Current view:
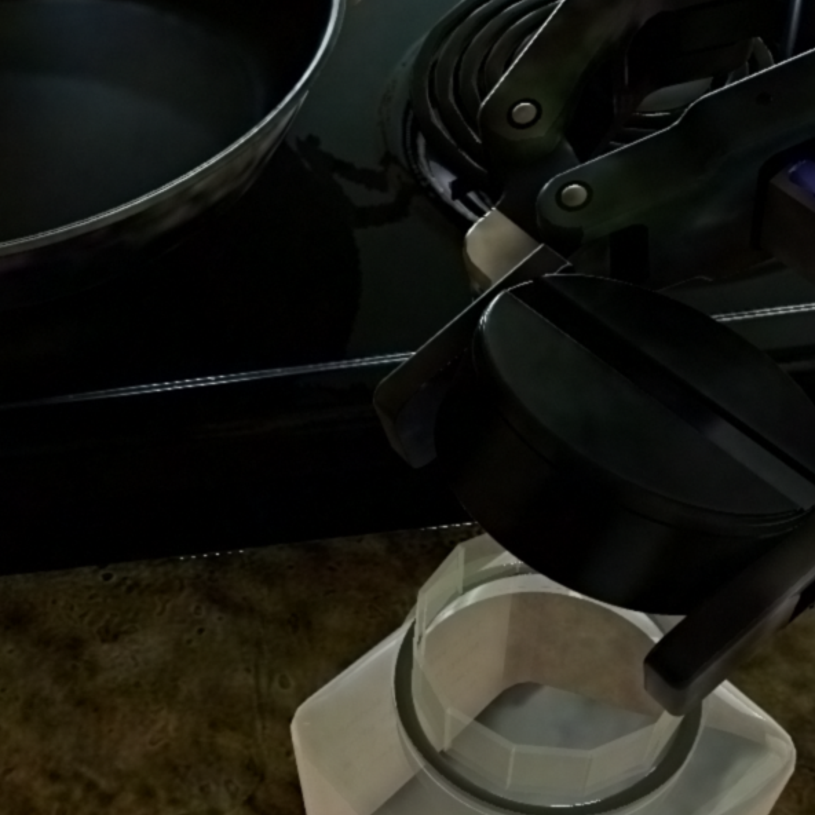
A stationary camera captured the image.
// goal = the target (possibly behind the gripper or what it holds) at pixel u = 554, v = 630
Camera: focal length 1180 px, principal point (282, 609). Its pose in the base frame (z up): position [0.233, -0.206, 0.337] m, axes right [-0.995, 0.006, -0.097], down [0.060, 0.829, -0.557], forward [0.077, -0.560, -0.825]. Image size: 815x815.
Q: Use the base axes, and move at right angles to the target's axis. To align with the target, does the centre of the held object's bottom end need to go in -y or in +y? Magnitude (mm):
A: 9 mm +y
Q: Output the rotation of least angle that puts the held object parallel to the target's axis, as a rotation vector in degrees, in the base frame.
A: [-8, 21, 0]
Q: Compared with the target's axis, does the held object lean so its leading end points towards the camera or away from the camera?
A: towards
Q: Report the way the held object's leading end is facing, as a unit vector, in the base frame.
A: [0.36, 0.14, -0.92]
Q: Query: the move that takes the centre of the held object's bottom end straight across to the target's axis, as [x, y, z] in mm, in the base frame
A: [5.6, 9.0, 0.0]
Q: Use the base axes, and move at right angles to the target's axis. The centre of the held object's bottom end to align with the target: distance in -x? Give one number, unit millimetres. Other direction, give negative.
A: -6
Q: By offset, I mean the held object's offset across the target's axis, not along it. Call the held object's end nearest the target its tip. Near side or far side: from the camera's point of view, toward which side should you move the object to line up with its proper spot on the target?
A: Near side
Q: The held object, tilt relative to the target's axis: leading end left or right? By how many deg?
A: 18° left
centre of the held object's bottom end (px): (599, 482)
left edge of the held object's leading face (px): (436, 413)
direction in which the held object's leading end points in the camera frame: [-0.26, 0.65, 0.71]
